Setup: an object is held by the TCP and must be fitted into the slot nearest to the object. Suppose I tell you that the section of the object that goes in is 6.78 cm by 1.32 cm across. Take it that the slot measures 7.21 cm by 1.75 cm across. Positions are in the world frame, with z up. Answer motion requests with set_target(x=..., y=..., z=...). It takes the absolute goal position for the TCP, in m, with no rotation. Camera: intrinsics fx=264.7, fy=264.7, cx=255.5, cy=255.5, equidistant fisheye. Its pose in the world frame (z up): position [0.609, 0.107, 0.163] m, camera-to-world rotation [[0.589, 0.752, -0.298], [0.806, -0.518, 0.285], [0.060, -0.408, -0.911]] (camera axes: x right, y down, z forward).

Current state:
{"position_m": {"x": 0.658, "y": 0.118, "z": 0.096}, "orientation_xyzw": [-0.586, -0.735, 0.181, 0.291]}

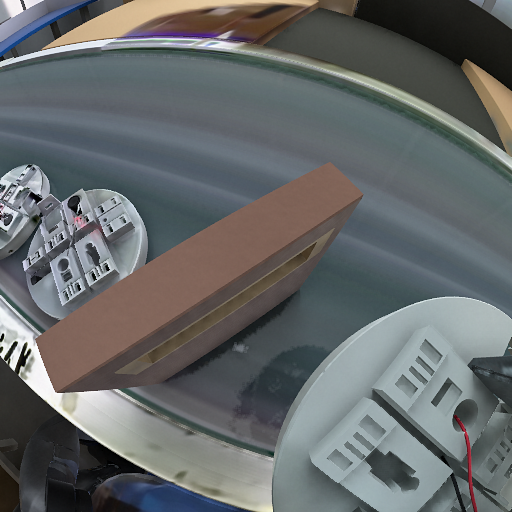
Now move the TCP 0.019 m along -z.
set_target(x=0.658, y=0.118, z=0.077)
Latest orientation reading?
[-0.586, -0.735, 0.181, 0.291]
